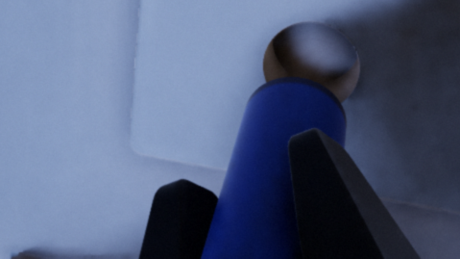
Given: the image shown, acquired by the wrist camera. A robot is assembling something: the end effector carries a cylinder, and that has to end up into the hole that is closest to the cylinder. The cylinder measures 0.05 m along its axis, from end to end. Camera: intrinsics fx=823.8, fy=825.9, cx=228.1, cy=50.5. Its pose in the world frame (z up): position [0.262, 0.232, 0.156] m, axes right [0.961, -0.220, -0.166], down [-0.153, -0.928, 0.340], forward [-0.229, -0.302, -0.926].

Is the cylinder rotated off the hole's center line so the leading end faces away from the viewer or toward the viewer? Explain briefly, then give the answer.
Leading end at (295, 119)
30 mm back along its center line: (269, 247)
If it were straight, that would be at (273, 220)
The difference has a component of 28.5 px away from the viewer
At about 6.83 px/mm, that's 28.5 / 6.83 = 4.2 mm
Its tail end leans asin(4.2 / 30) = 8° that way, so its leading end points toward the viewer
Answer: toward
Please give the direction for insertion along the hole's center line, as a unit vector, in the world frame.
[0.00, 0.00, -1.00]
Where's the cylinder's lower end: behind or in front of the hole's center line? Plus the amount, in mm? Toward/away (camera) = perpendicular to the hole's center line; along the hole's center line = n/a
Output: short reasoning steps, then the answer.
Leading end at (295, 119), hole at (310, 67)
Gap along the axis ≈ 17.0 mm
Pushed straight in, it lands at (303, 79)
Its miss has a component of 13.1 px away from the viewer
Scale that way ≈ 5.27 px/mm
Offset = 13.1 / 5.27 = 2.5 mm
Answer: behind, 2.5 mm
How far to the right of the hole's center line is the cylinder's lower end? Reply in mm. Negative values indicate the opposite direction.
-0.8
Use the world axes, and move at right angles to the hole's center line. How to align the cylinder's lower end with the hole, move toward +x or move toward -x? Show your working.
Move to the right ≈ 0.8 mm, along [0.93, -0.38, 0.00]
Move away from the viewer ≈ -2.5 mm, along [-0.38, -0.93, 0.00]
x: 0.8 × 0.93 + -2.5 × -0.38 = 1.7 mm
Answer: +x
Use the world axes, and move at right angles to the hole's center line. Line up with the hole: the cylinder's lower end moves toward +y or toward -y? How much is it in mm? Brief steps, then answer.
Move to the right ≈ 0.8 mm, along [0.93, -0.38, 0.00]
Move away from the viewer ≈ -2.5 mm, along [-0.38, -0.93, 0.00]
y: 0.8 × -0.38 + -2.5 × -0.93 = 2.0 mm
Answer: +y, 2.0 mm
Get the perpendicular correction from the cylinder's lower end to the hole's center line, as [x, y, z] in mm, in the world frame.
[1.7, 2.0, 0.0]
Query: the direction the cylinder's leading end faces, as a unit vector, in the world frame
[0.04, 0.13, -0.99]
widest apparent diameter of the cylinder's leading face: 103 px
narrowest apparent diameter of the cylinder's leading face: 85 px
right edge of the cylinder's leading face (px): (345, 130)
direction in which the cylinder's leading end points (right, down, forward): [0.18, -0.47, 0.87]
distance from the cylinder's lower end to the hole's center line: 2.6 mm
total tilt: 8°
